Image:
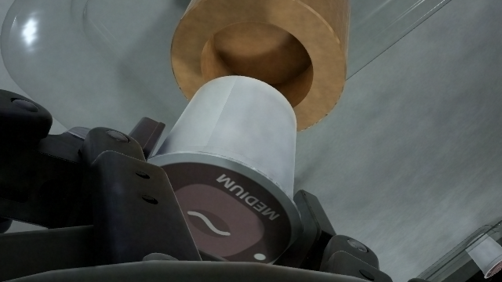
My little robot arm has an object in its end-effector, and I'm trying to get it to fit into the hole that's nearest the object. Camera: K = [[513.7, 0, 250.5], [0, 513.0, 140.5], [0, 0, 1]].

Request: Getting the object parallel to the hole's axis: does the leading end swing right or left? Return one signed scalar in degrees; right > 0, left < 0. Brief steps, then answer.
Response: Leading end at [242, 120]
30 mm back along its center line: [221, 185]
If it were straight, that would be at [224, 186]
The difference has a component of 2.6 px left
At about 3.44 px/mm, that's 2.6 / 3.44 = 0.8 mm
Its back end leans asin(0.8 / 30) = 2° that way, so its leading end points right
So: -2

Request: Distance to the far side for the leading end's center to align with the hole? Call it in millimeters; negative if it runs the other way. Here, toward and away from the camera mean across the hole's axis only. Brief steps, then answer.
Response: Leading end at [242, 120], hole at [256, 71]
Gap along the axis ≈ 23.1 mm
Pushed straight in, it lands at [254, 79]
Its miss has a component of 7.9 px to the far side
Scale that way ≈ 2.22 px/mm
Offset = 7.9 / 2.22 = 3.6 mm
So: -3.6

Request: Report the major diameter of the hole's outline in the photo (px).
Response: 114

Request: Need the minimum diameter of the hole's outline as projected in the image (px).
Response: 93

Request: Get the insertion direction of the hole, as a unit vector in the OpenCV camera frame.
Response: [0.17, -0.67, 0.72]

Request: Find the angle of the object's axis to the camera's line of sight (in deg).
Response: 42
